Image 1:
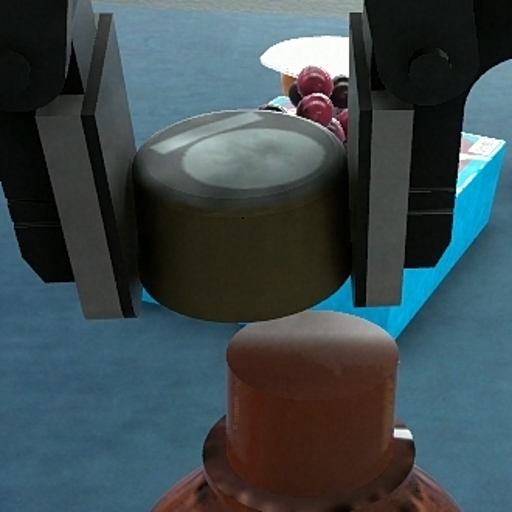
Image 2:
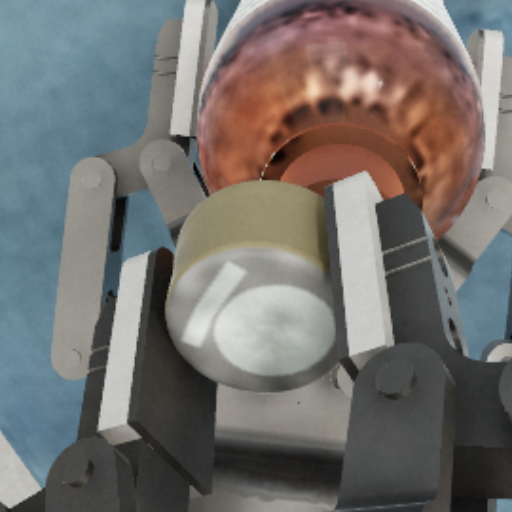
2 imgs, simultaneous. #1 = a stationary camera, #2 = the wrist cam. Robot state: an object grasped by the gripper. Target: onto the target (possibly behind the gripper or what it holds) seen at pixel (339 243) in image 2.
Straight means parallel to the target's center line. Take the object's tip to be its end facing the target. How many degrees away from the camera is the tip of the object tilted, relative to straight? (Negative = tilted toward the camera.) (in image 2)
-7°

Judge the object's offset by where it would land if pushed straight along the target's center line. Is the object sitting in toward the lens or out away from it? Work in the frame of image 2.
in

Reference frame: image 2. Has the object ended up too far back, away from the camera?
No

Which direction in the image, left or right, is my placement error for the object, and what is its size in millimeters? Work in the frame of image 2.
Left, 12 mm

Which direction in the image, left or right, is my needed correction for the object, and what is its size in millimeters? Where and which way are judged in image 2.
Right, 12 mm
